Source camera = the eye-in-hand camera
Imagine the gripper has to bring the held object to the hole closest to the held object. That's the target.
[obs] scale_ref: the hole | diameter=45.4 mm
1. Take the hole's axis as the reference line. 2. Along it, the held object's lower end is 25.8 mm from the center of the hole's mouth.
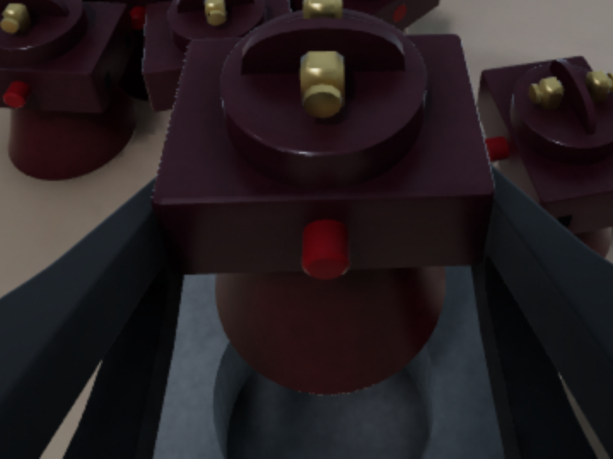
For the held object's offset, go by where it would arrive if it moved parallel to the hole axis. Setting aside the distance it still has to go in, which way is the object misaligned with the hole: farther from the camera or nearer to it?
Farther
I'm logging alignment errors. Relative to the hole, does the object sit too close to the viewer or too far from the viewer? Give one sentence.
It sits too far from the viewer.
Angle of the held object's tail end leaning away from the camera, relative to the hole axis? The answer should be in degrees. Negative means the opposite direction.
1
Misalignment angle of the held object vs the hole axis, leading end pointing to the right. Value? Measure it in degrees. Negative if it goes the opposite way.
0
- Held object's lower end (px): (331, 273)
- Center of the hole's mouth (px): (325, 385)
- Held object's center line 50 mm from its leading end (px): (324, 92)
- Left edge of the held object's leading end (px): (215, 282)
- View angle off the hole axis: 22 deg
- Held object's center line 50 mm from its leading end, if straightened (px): (323, 96)
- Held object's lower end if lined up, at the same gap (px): (320, 323)
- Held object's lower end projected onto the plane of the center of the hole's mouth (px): (333, 336)
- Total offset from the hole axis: 0.99 cm
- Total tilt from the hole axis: 1 deg
